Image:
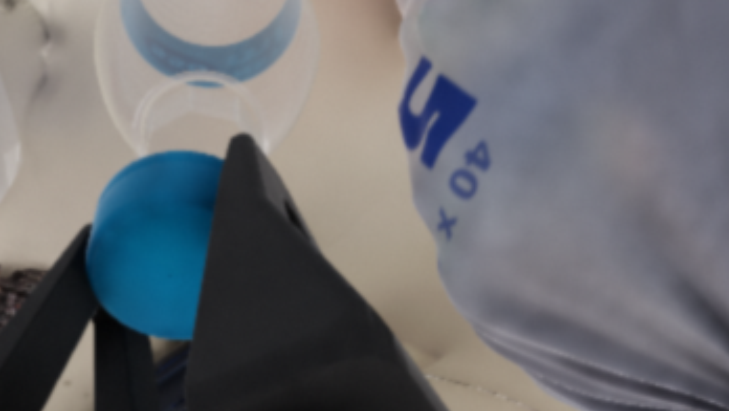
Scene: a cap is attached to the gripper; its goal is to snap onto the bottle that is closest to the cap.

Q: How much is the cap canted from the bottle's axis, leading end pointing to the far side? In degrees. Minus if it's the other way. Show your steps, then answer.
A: If it were straight, the cap would be seen about 32° from end-on
It's seen about 38° from end-on
Its rear end leans 38 - 32 = 6° to the far side, so its leading end points to the near side
=> -6
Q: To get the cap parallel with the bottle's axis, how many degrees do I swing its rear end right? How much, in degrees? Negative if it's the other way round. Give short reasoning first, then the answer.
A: Leading end at (183, 222)
10 mm back along its center line: (179, 258)
If it were straight, that would be at (180, 253)
The difference has a component of 0.2 px left
At about 5.7 px/mm, that's 0.2 / 5.7 = 0.0 mm
Its rear end leans asin(0.0 / 10) = 0° that way
=> 0
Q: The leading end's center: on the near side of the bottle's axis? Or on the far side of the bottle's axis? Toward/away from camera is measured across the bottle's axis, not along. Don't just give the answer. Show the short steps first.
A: Leading end at (183, 222), bottle at (199, 164)
Gap along the axis ≈ 19.2 mm
Pushed straight on, it lands at (188, 173)
Its miss has a component of 9.8 px to the far side
Scale that way ≈ 4.27 px/mm
Offset = 9.8 / 4.27 = 2.3 mm
=> Far side
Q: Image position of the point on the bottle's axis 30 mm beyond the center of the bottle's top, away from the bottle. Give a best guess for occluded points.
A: (193, 245)
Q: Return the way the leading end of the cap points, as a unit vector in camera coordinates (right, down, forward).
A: [0.01, -0.46, 0.89]
